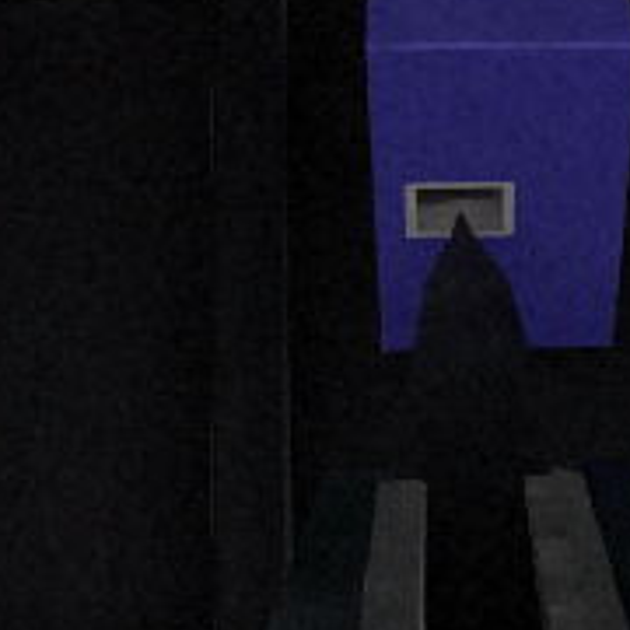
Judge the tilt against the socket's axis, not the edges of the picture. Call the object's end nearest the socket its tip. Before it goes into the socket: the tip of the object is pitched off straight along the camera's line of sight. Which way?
Away from the lens
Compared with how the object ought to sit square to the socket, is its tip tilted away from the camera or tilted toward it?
Away from the camera
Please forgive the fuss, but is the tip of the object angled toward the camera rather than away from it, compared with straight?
No
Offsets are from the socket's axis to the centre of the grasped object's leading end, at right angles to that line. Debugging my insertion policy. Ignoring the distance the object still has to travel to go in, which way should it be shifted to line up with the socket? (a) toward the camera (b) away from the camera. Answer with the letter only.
b
